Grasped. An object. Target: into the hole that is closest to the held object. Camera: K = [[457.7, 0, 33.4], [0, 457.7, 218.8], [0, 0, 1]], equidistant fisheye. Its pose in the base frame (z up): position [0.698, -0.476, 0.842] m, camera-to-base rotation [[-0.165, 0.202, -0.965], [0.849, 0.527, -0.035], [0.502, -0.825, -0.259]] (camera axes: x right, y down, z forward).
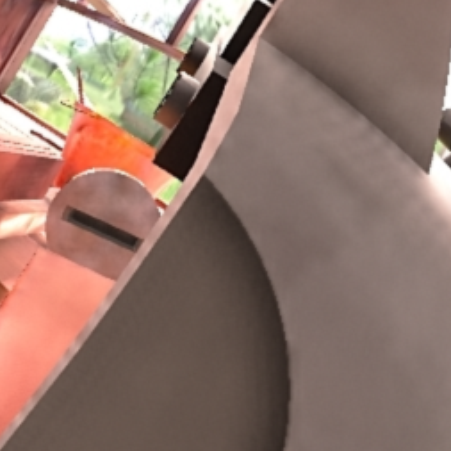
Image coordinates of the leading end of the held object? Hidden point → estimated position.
(90,279)
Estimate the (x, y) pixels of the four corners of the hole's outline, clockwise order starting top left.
(71,208), (140,239), (134,251), (66,220)
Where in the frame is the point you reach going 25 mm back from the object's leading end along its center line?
(85,297)
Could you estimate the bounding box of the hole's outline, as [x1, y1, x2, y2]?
[66, 208, 140, 251]
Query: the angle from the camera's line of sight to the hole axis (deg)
13.0
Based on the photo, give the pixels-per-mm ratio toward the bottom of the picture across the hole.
1.1
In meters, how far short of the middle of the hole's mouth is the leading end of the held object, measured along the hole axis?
Unclear when looking along the axis: roughly 0.1430 to 0.1860 m. A side view would settle it.
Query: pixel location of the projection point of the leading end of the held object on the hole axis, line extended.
(97,296)
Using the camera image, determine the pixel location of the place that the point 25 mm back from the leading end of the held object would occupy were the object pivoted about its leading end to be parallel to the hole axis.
(88,295)
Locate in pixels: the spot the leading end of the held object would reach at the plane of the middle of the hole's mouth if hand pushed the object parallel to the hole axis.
(98,218)
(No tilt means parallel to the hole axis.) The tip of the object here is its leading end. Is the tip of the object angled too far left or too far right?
Too far right
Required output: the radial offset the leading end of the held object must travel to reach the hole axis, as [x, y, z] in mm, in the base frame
[0.0, 9.1, -6.5]
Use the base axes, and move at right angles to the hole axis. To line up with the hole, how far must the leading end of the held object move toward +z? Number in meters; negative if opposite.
-0.0065
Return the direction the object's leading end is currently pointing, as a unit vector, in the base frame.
[-1.00, 0.01, 0.07]
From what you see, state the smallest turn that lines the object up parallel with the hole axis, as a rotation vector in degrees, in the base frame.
[0, -4, 1]
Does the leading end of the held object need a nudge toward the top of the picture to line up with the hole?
No
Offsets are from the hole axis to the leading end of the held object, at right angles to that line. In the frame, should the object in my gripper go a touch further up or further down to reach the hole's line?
down
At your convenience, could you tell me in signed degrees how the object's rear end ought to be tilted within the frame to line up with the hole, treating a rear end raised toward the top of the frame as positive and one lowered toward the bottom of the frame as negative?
+3.3°
